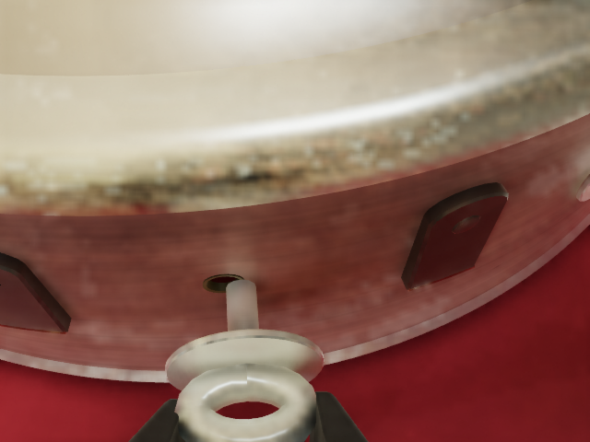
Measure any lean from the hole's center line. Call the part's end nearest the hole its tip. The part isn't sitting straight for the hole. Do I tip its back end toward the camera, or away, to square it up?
Away
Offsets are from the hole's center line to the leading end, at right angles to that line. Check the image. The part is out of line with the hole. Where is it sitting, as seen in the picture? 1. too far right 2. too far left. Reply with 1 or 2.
1
